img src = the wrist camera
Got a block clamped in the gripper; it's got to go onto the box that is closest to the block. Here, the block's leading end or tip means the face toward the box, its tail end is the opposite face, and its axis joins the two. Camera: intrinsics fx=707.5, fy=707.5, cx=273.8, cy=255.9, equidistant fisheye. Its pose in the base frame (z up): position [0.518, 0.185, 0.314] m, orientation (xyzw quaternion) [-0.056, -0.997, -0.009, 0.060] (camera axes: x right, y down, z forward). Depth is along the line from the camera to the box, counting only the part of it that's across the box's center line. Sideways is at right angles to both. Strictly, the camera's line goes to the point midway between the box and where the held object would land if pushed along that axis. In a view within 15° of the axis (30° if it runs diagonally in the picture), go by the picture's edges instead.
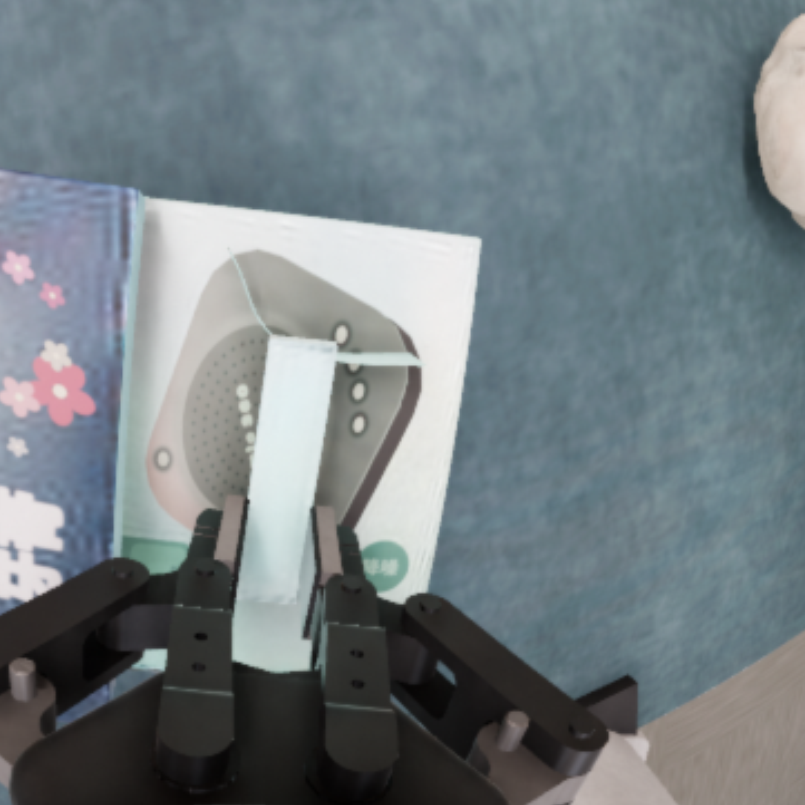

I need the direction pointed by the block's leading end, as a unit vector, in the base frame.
[-0.12, 0.00, -0.99]

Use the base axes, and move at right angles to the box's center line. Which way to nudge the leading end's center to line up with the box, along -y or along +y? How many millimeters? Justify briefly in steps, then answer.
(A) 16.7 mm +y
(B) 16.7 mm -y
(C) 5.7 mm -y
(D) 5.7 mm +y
Move right ≈ 1.7 mm, along [-0.96, -0.29, 0.00]
Move farther from the camera ≈ 6.4 mm, along [-0.29, 0.96, 0.00]
y: 1.7 × -0.29 + 6.4 × 0.96 = 5.7 mm
Final answer: D

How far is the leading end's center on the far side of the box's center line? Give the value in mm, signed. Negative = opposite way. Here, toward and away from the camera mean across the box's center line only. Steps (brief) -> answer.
Leading end at (283,472), box at (288,470)
Gap along the axis ≈ 18.2 mm
Pushed straight on, it lands at (275,454)
Its miss has a component of 19.0 px closer to the camera
Scale that way ≈ 2.98 px/mm
Offset = 19.0 / 2.98 = 6.4 mm
Final answer: -6.4

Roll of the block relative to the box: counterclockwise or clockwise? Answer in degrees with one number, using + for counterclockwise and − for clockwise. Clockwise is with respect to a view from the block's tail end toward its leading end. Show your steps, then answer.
Across its leading end, its midline runs from (251,468) to (315,476)
Matched to the box, that would run from (251,469) to (315,476)
So it's rolled about 1° clockwise
Final answer: -1

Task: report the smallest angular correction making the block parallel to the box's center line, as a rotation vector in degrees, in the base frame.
[0, -7, 0]

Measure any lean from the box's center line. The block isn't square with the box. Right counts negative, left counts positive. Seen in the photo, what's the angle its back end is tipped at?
7°

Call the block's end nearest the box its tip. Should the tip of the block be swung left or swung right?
It should be swung left.

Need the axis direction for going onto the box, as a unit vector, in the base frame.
[0.00, 0.00, -1.00]

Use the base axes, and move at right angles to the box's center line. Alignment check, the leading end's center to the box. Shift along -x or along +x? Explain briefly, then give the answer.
Move right ≈ 1.7 mm, along [-0.96, -0.29, 0.00]
Move farther from the camera ≈ 6.4 mm, along [-0.29, 0.96, 0.00]
x: 1.7 × -0.96 + 6.4 × -0.29 = -3.5 mm
Final answer: -x
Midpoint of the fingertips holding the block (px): (274,540)
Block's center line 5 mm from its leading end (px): (284,478)
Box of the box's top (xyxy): [102, 193, 483, 678]
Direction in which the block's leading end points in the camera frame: [0.00, -0.02, 1.00]
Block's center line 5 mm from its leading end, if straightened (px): (286,478)
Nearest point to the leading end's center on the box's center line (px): (297,488)
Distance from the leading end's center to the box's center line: 6.6 mm
